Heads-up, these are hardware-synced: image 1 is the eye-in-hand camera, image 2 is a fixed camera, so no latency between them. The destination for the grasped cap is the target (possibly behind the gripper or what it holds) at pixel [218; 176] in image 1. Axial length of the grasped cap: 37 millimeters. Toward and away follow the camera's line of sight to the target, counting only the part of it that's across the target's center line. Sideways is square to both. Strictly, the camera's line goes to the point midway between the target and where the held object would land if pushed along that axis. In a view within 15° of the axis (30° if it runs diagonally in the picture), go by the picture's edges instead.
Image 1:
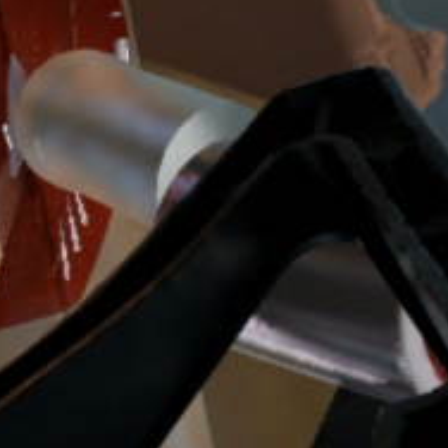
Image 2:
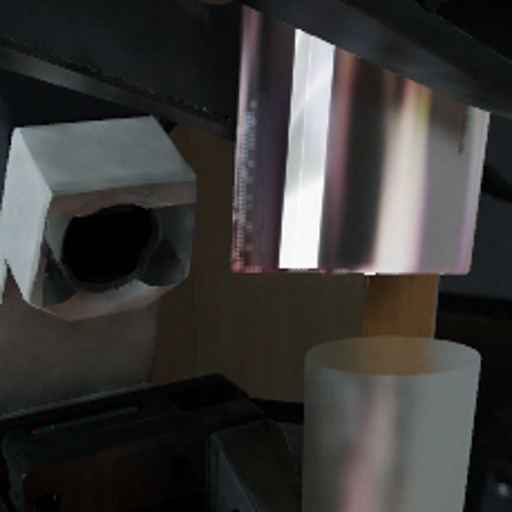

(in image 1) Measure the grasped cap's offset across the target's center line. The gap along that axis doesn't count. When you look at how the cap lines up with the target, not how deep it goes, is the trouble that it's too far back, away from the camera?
No
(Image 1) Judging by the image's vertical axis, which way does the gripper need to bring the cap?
Up
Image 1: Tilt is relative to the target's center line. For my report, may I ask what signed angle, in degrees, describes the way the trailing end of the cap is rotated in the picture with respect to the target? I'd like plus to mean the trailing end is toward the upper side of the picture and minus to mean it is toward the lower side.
+8°
